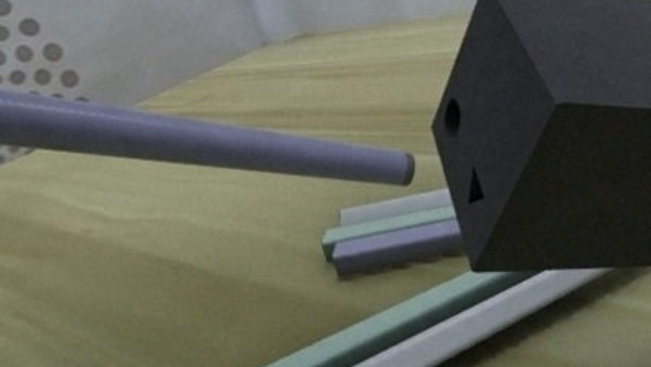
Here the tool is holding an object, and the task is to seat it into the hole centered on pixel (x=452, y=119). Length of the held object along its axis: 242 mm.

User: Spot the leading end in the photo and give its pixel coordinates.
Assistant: (410, 169)
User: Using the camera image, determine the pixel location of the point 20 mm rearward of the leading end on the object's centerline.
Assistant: (241, 148)
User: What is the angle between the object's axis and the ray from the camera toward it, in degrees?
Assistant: 69.7
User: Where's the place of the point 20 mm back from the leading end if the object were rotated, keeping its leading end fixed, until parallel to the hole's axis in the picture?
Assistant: (238, 165)
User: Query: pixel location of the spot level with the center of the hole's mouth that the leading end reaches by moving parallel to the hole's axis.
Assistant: (476, 171)
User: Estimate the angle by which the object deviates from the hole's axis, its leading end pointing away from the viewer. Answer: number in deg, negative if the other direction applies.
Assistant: 2.9
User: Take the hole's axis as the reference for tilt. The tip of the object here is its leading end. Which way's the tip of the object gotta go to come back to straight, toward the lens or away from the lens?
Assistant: Toward
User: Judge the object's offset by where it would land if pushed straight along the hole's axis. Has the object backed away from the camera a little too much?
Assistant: No
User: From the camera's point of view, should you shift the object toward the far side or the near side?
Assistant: The far side
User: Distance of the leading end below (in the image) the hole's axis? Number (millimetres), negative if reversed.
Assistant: 6.7
